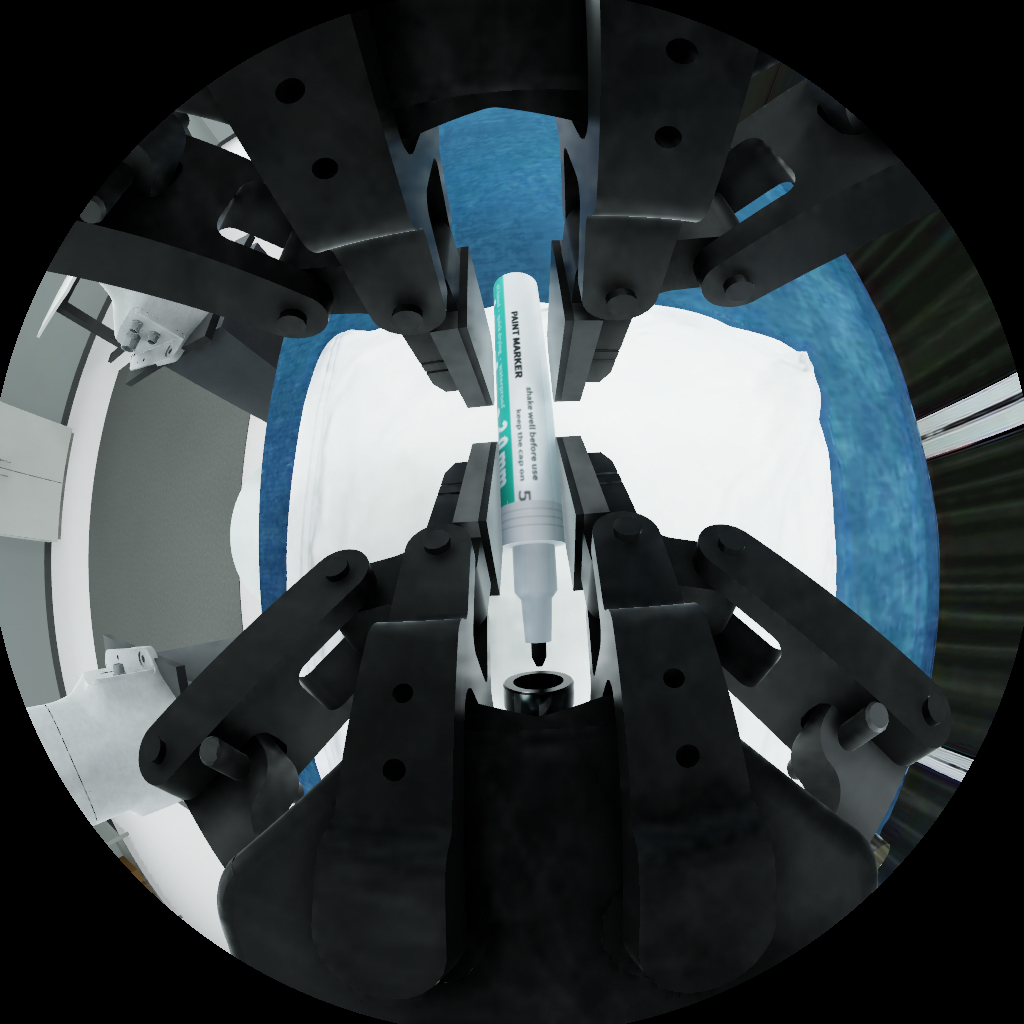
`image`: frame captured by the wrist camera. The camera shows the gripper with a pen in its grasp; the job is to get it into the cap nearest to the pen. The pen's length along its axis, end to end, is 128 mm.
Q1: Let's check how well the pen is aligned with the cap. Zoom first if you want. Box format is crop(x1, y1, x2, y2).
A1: crop(470, 570, 610, 710)
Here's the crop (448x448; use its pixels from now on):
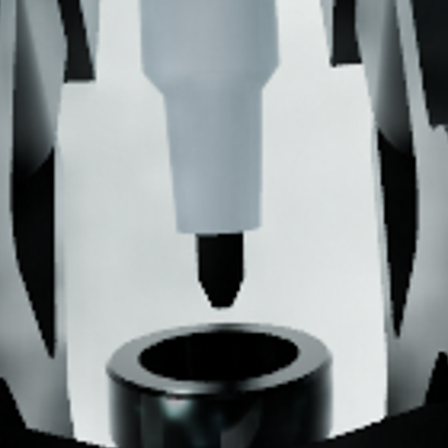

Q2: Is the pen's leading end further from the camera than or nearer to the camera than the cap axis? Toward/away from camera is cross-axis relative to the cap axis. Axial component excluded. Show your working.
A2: Leading end at (222, 308), cap at (218, 355)
Gap along the axis ≈ 0.6 mm
Pushed straight in, it lands at (223, 315)
Its miss has a component of 39.0 px further from the camera
Scale that way ≈ 4.02 px/mm
Offset = 39.0 / 4.02 = 9.7 mm
=> further

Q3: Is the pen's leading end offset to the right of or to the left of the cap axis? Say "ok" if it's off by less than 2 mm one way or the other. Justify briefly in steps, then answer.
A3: Leading end at (222, 308), cap at (218, 355)
Gap along the axis ≈ 0.6 mm
Pushed straight in, it lands at (223, 315)
Its miss has a component of 5.8 px to the right
Scale that way ≈ 13.19 px/mm
Offset = 5.8 / 13.19 = 0.4 mm
=> ok
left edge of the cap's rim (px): (137, 358)
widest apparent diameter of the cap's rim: 160 px
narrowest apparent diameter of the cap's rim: 51 px
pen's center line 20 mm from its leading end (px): (210, 64)
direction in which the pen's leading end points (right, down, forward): [0.05, 0.97, -0.24]
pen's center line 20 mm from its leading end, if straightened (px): (211, 64)
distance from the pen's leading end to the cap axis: 9.7 mm
